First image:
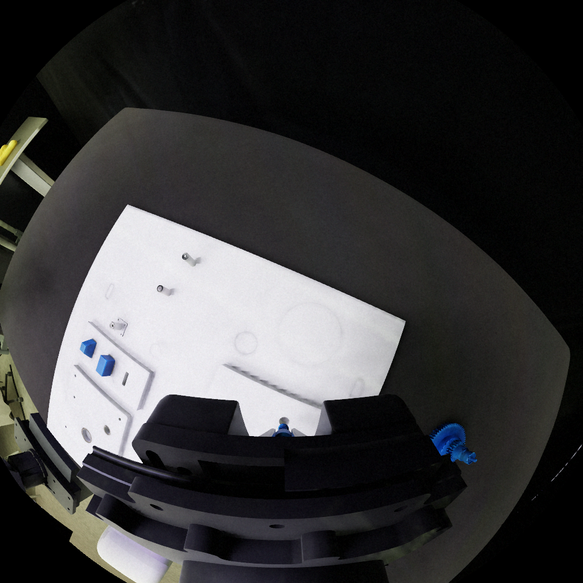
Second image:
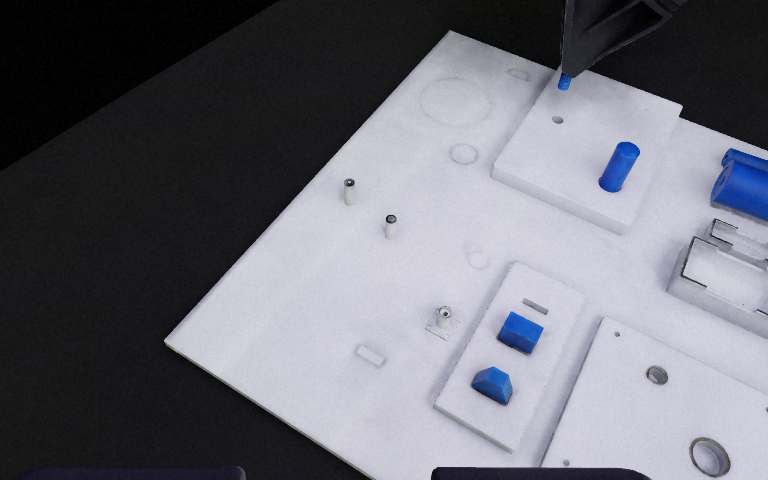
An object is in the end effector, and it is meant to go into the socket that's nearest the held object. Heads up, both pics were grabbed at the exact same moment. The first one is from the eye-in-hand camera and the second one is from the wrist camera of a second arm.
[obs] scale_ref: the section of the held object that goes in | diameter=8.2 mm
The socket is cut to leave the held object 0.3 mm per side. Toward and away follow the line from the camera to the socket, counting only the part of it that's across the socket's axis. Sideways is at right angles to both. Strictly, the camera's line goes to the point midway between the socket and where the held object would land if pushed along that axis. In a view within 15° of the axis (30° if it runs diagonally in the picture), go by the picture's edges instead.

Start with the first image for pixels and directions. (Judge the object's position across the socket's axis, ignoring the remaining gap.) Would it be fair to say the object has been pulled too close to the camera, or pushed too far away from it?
pulled
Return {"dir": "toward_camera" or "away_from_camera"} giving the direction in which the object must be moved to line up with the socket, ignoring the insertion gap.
{"dir": "away_from_camera"}
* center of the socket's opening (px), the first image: [284, 421]
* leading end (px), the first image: [283, 428]
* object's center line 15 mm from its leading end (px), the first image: [283, 434]
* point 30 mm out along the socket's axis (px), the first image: [283, 433]
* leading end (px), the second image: [562, 87]
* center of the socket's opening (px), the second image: [557, 119]
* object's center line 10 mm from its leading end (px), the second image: [566, 76]
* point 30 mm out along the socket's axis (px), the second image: [568, 89]
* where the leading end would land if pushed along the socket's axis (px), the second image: [551, 119]
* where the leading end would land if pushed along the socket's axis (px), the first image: [284, 416]
